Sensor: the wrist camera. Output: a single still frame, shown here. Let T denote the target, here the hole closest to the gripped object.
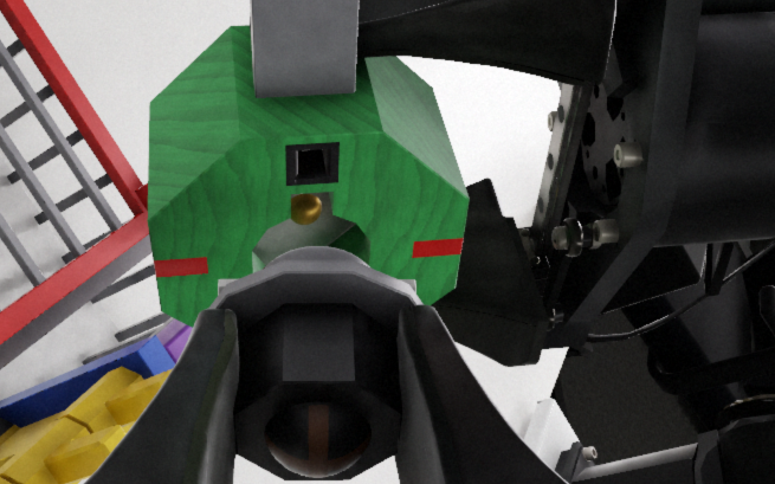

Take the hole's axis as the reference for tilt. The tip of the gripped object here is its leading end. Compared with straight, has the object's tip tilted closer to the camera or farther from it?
Farther from the camera.
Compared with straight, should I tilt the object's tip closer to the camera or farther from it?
Closer to the camera.
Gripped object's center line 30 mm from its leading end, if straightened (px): (338, 426)
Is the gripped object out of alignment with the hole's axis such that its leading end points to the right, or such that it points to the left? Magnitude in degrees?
Right, 6 degrees
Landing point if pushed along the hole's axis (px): (303, 192)
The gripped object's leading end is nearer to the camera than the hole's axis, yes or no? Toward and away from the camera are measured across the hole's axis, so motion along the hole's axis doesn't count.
Yes
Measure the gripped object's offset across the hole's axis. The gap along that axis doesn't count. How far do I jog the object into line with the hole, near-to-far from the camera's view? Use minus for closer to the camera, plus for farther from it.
+18.7 mm
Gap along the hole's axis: 25.8 mm
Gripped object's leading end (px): (317, 287)
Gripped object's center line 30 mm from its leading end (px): (317, 424)
